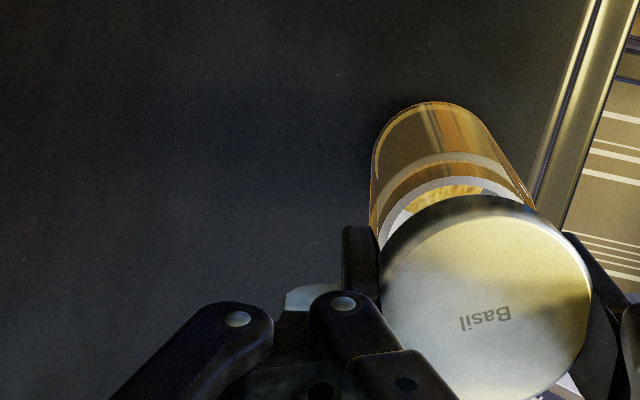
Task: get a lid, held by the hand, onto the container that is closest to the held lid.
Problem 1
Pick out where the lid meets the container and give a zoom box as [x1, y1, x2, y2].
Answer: [310, 70, 640, 400]
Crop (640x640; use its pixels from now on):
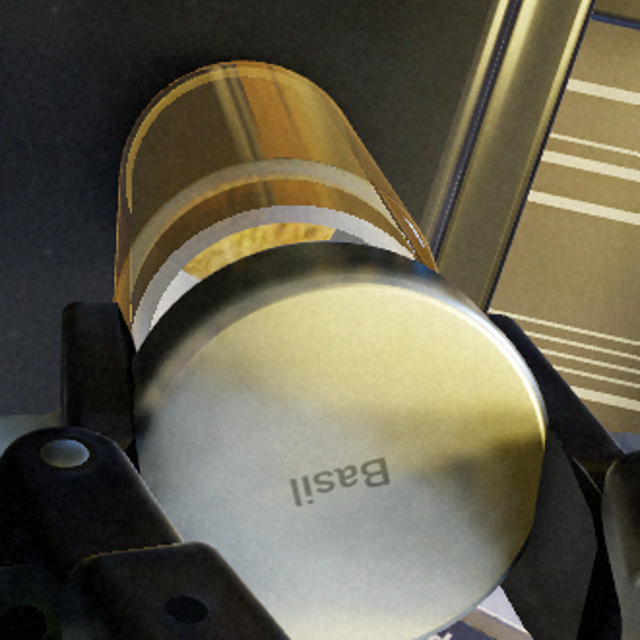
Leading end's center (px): (312, 427)
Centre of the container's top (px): (277, 321)
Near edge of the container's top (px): (236, 174)
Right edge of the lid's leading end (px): (507, 372)
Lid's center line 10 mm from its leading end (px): (332, 467)
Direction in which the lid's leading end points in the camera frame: [0.00, -0.29, 0.96]
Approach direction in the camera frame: [0.08, -0.32, 0.94]
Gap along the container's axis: 28 mm
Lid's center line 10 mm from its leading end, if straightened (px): (324, 470)
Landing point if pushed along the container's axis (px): (285, 332)
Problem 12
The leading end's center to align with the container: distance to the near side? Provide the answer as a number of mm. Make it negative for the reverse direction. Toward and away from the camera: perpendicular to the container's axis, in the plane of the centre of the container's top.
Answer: 2
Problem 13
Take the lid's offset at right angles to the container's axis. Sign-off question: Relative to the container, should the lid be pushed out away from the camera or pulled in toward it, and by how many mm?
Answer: In toward the camera, 2 mm
